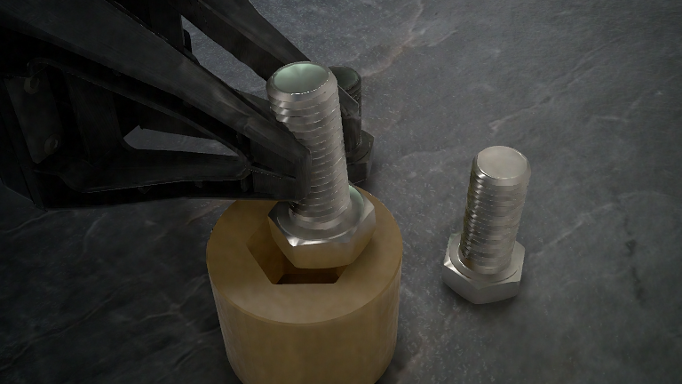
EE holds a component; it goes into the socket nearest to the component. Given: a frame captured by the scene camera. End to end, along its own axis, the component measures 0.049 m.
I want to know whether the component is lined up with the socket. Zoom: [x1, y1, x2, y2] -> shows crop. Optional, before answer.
[130, 30, 470, 370]
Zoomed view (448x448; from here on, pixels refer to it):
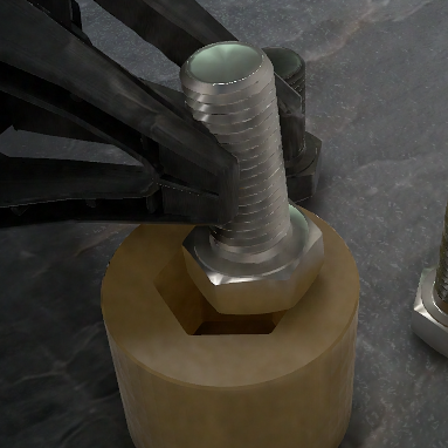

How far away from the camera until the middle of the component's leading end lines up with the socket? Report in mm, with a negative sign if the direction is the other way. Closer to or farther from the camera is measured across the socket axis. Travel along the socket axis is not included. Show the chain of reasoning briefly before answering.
Leading end at [256, 271], socket at [230, 280]
Gap along the axis ≈ 1.3 mm
Pushed straight in, it lands at [256, 275]
Its miss has a component of 3.3 px further from the camera
Scale that way ≈ 3.75 px/mm
Offset = 3.3 / 3.75 = 0.9 mm
Final answer: -0.9

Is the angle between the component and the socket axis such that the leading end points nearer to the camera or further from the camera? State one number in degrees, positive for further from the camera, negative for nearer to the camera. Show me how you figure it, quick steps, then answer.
Leading end at [256, 271]
30 mm back along its center line: [238, 153]
If it were straight, that would be at [251, 159]
The difference has a component of 7.5 px further from the camera
At about 3.71 px/mm, that's 7.5 / 3.71 = 2.0 mm
Its top leans asin(2.0 / 30) = 4° that way, so its leading end points nearer to the camera
Final answer: -4

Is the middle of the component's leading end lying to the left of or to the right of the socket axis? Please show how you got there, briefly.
Leading end at [256, 271], socket at [230, 280]
Gap along the axis ≈ 1.3 mm
Pushed straight in, it lands at [256, 275]
Its miss has a component of 26.8 px to the right
Scale that way ≈ 4.98 px/mm
Offset = 26.8 / 4.98 = 5.4 mm
Final answer: Right

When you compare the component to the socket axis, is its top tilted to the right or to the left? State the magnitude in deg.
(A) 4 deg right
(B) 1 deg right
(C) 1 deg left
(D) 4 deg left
D
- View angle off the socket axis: 41 deg
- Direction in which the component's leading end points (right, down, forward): [0.09, 0.75, 0.66]
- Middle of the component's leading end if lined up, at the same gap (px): [229, 276]
